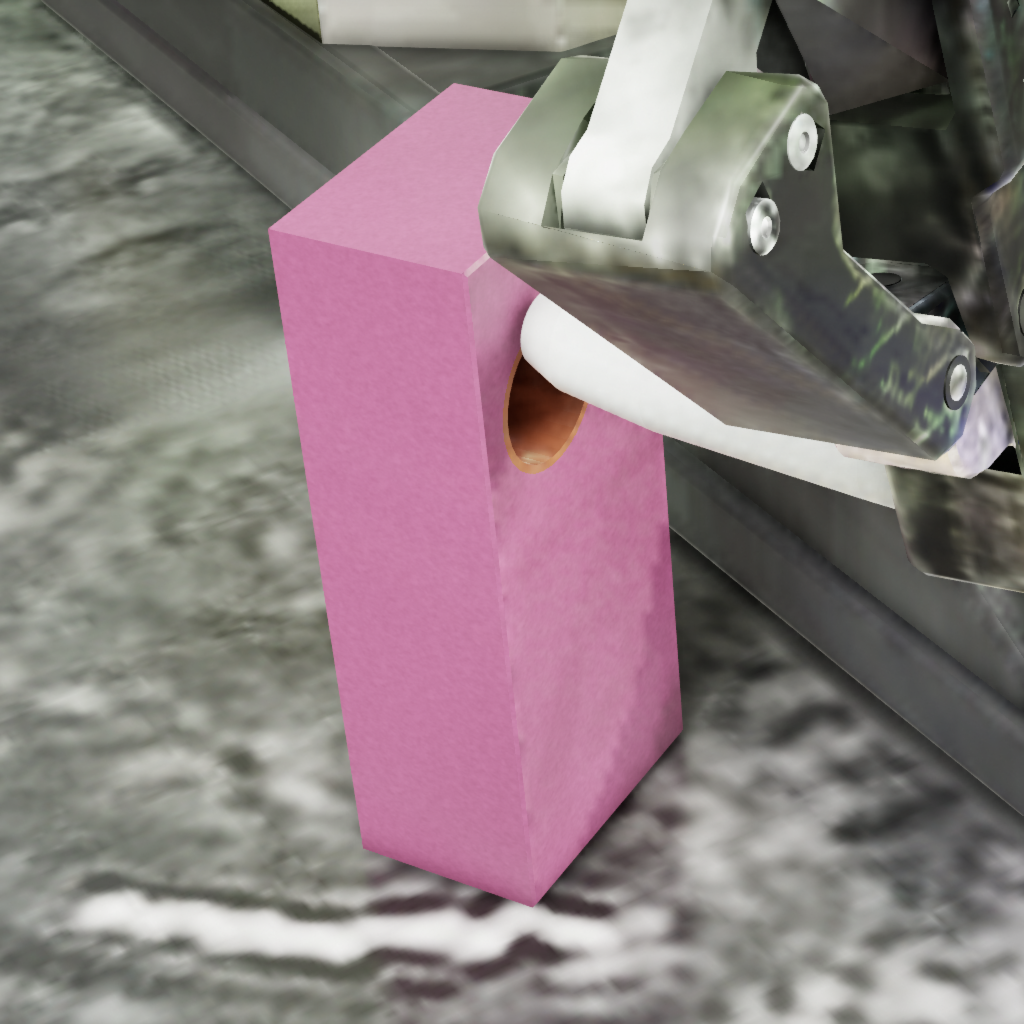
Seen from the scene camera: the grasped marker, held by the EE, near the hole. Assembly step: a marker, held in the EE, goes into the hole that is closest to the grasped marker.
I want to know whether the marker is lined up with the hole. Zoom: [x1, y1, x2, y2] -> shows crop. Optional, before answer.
[280, 0, 830, 550]
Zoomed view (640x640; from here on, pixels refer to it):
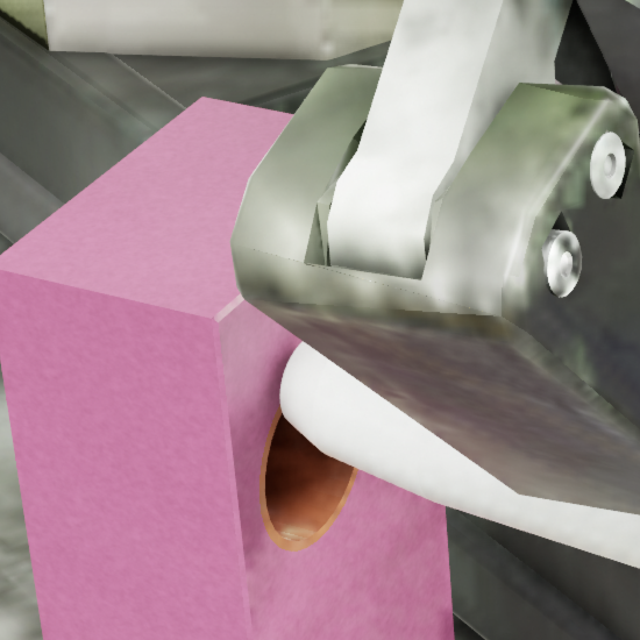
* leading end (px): [301, 378]
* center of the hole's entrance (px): [313, 453]
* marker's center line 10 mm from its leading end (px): [377, 399]
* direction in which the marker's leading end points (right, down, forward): [-0.85, -0.27, 0.44]
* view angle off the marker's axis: 63 degrees
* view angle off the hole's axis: 62 degrees
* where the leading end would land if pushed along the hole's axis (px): [293, 376]
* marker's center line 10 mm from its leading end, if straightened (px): [376, 396]

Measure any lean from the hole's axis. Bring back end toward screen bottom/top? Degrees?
Toward screen top, 2°

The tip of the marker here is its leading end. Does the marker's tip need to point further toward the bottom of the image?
Yes

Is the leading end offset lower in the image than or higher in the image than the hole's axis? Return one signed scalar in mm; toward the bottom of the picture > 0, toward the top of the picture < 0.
-8.2

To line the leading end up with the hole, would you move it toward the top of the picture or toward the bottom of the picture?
down

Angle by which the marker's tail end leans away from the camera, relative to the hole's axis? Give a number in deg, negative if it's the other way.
2

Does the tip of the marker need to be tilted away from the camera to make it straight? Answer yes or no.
yes

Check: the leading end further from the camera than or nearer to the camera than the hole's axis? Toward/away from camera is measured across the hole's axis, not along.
nearer
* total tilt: 3 degrees
